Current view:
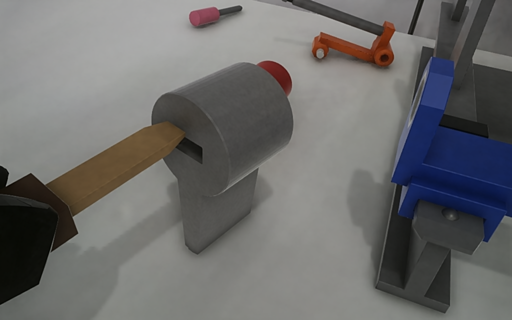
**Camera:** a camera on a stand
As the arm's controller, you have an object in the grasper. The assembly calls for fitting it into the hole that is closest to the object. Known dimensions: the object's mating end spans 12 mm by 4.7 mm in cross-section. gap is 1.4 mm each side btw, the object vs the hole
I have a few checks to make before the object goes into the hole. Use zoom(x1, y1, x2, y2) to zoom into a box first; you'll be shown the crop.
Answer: zoom(30, 60, 200, 230)
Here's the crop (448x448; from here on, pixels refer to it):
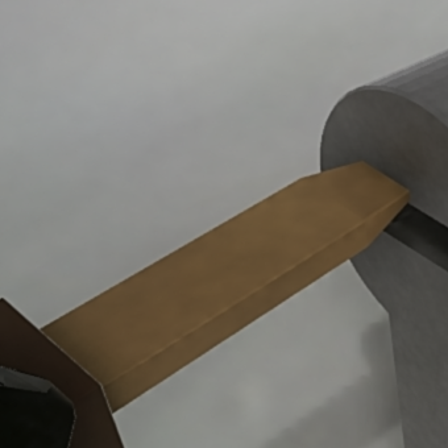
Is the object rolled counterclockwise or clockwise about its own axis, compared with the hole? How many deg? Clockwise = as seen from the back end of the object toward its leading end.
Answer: 3 degrees clockwise
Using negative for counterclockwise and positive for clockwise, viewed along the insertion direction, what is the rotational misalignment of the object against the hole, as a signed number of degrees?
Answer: +3°
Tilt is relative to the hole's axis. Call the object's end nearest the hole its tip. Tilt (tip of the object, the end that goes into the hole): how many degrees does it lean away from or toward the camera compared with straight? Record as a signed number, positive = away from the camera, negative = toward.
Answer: -3°
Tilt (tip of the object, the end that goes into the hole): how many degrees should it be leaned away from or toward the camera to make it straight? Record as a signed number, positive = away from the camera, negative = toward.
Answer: 3°
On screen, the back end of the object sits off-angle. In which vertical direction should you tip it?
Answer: Up
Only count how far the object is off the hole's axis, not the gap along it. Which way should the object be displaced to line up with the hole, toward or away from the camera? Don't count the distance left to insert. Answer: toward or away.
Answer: away
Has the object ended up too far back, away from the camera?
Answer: No
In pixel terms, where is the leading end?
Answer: [386, 179]
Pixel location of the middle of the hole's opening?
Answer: [415, 229]
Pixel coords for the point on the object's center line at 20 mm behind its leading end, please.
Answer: [261, 256]
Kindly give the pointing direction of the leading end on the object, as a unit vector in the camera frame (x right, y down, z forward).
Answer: [0.63, -0.50, 0.59]
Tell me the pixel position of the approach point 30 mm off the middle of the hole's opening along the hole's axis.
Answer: [225, 336]
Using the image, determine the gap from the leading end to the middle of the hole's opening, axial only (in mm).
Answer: 2
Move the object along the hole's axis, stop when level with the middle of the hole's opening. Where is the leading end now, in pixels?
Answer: [399, 173]
